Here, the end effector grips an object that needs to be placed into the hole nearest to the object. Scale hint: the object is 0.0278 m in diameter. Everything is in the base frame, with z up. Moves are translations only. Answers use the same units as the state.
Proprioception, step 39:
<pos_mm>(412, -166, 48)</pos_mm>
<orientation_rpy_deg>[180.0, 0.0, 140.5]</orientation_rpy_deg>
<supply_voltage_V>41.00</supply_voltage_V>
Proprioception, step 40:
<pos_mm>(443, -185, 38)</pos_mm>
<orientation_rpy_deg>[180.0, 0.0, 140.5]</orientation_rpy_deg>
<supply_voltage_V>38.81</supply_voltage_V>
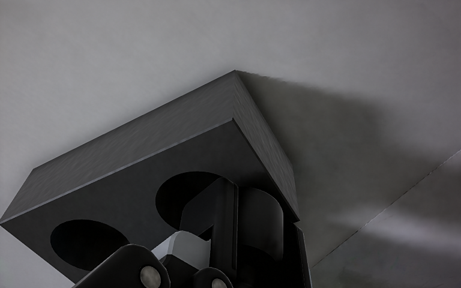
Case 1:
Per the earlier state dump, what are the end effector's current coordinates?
(443, -185, 38)
